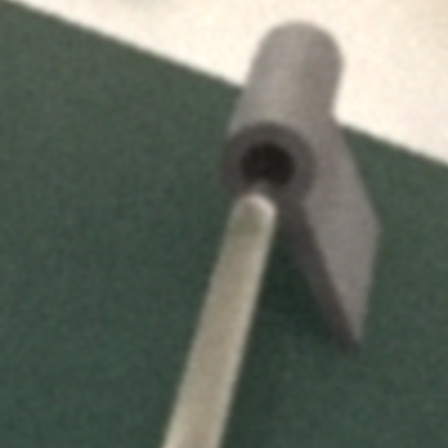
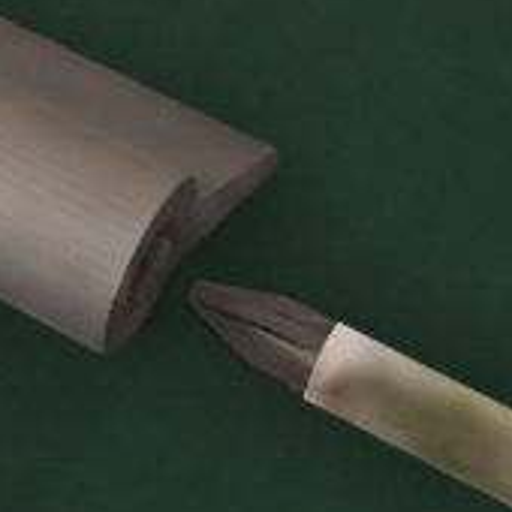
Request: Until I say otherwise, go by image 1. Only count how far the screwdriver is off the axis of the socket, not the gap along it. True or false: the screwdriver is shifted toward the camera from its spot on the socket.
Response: False
